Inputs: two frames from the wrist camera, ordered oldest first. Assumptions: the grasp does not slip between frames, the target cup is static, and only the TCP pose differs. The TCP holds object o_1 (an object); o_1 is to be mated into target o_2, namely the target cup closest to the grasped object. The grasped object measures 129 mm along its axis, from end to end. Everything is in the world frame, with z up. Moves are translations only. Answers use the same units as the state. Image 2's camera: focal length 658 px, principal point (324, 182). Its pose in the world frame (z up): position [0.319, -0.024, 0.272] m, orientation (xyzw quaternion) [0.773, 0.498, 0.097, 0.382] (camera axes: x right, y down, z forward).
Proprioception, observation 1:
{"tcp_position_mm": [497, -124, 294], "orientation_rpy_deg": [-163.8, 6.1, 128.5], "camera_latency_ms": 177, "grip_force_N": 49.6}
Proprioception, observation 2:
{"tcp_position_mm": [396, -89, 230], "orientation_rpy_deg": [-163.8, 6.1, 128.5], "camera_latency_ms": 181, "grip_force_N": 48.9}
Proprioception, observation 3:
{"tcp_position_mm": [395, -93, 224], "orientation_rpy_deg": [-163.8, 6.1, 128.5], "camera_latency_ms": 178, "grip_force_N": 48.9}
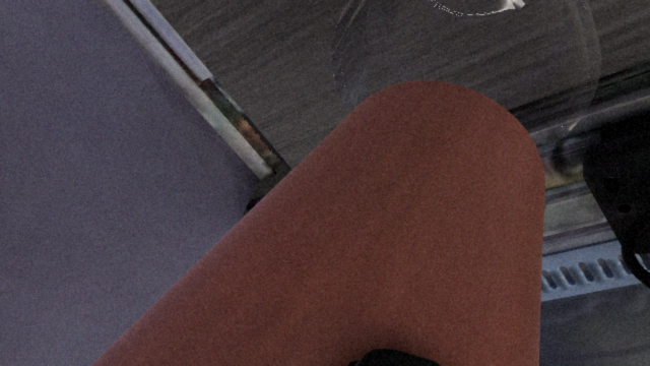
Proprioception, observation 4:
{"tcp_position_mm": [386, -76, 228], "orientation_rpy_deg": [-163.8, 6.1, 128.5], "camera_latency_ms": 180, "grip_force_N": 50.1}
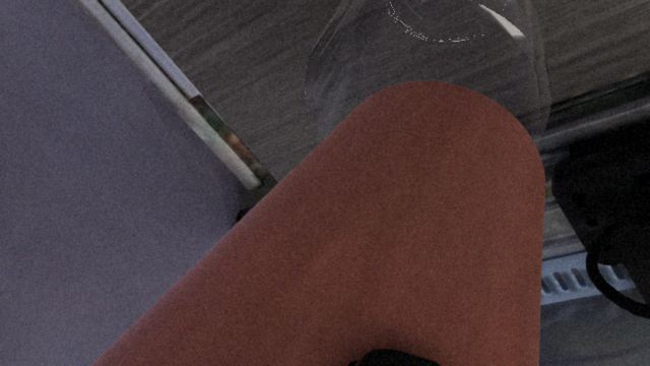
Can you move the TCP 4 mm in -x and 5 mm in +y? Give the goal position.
[382, -71, 228]

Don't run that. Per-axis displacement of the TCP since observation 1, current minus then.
[-111, 48, -66]
